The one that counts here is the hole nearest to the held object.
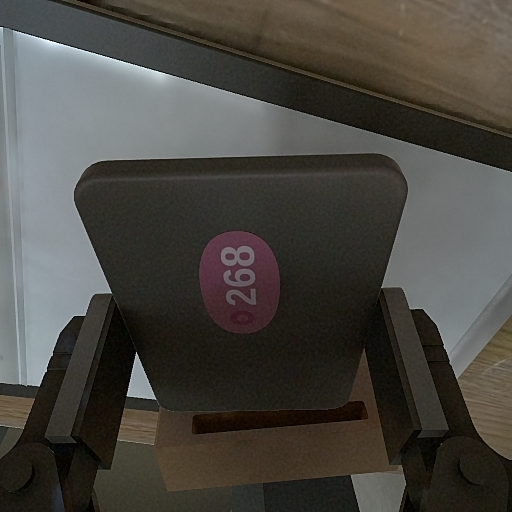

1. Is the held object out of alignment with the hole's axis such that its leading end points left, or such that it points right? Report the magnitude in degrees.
0.6° left
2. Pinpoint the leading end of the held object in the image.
[254, 403]
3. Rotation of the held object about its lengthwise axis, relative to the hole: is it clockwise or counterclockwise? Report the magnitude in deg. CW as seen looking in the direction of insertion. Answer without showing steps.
3.8° clockwise
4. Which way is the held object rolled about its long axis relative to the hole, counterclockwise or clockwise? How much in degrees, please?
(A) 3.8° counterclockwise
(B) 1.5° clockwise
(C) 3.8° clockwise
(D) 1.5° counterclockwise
C
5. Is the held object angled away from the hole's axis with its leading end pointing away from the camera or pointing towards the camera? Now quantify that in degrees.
9.3° away
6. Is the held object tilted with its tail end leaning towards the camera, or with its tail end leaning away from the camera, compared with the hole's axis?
Towards
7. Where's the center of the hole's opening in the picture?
[279, 417]
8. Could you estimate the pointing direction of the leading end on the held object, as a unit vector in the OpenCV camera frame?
[0.03, 0.72, 0.70]
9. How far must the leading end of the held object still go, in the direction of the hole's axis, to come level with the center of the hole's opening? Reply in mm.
14.5 mm
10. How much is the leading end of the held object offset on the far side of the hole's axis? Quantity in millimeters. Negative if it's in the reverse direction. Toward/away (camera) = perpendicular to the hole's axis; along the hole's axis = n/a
-3.6
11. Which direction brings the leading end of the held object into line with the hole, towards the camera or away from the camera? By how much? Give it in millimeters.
3.6 mm away
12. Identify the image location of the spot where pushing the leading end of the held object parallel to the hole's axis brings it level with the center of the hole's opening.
[256, 426]
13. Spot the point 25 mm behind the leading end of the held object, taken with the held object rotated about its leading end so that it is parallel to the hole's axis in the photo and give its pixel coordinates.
[250, 355]
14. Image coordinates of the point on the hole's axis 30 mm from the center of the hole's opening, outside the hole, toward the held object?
[279, 365]
